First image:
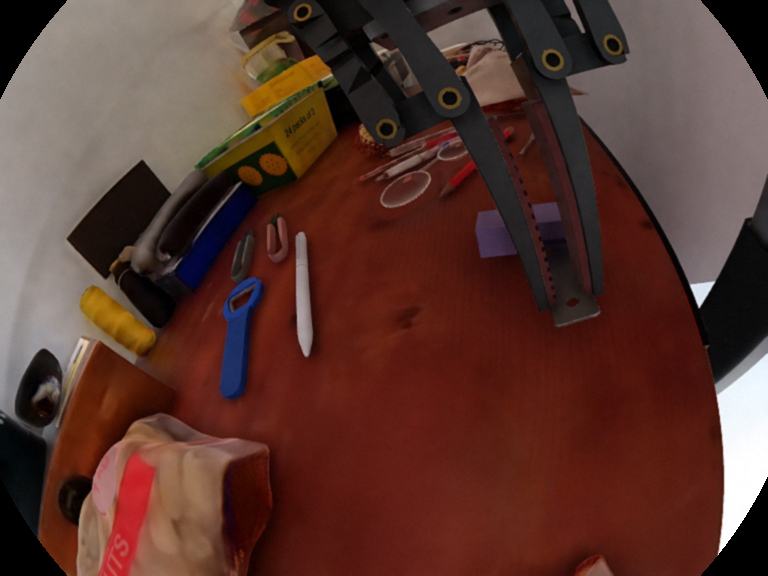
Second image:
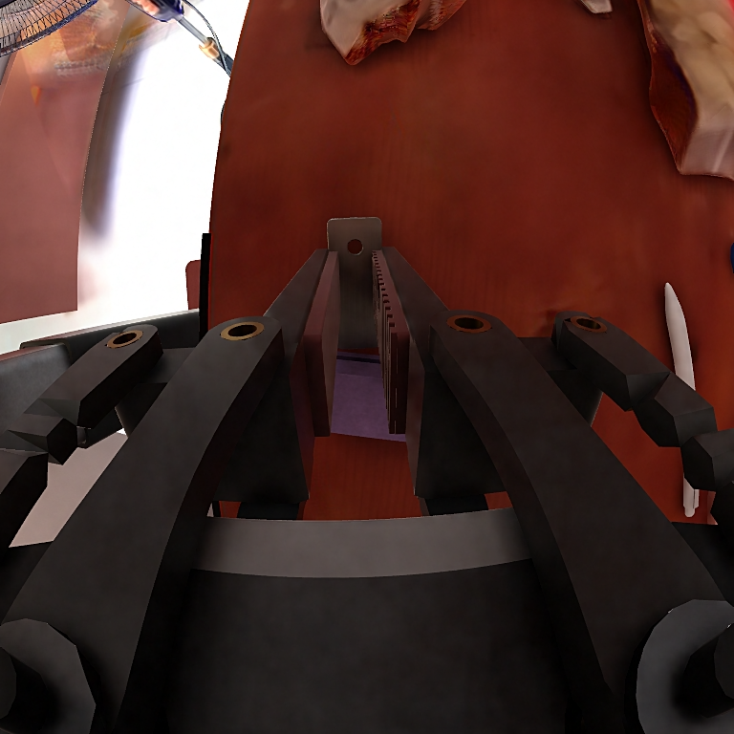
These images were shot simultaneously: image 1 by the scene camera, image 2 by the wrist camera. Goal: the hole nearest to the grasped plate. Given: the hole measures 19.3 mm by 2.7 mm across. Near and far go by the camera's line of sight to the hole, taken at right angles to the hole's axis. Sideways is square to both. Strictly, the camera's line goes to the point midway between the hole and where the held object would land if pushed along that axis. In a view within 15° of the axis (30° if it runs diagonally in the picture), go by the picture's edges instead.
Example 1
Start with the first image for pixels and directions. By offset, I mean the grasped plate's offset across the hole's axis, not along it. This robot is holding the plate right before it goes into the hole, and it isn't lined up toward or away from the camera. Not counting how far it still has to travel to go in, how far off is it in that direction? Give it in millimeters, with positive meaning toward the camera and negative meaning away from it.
-5.1 mm
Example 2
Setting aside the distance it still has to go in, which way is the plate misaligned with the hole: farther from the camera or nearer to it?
Farther
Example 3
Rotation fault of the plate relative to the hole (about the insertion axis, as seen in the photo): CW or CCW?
CCW
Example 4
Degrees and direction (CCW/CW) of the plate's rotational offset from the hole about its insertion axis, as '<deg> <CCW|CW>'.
12 CCW
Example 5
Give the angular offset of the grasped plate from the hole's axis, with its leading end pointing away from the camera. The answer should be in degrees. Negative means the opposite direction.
-4
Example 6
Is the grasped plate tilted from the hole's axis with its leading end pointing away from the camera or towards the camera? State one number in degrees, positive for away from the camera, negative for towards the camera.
-4
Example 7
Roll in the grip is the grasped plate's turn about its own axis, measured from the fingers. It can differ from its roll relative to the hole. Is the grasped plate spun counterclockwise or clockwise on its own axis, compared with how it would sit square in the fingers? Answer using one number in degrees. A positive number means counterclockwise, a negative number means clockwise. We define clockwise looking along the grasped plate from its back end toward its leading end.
2
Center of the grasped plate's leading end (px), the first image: x=552, y=253
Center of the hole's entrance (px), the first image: x=548, y=242
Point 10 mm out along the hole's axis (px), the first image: x=551, y=251
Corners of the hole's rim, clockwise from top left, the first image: x=528, y=241, x=567, y=237, x=567, y=243, x=529, y=246
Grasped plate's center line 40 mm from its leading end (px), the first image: x=573, y=306
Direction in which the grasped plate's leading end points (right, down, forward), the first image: [0.26, -0.58, 0.77]
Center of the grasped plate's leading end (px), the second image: x=358, y=348
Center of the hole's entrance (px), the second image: x=360, y=359
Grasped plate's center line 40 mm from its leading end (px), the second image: x=354, y=241
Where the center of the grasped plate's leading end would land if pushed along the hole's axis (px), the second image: x=358, y=352
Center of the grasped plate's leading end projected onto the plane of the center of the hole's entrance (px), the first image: x=551, y=251
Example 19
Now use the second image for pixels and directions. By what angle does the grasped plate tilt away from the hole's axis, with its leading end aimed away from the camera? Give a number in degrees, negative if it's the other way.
-4
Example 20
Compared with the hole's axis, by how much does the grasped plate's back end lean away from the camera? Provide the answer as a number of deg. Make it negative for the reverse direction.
4
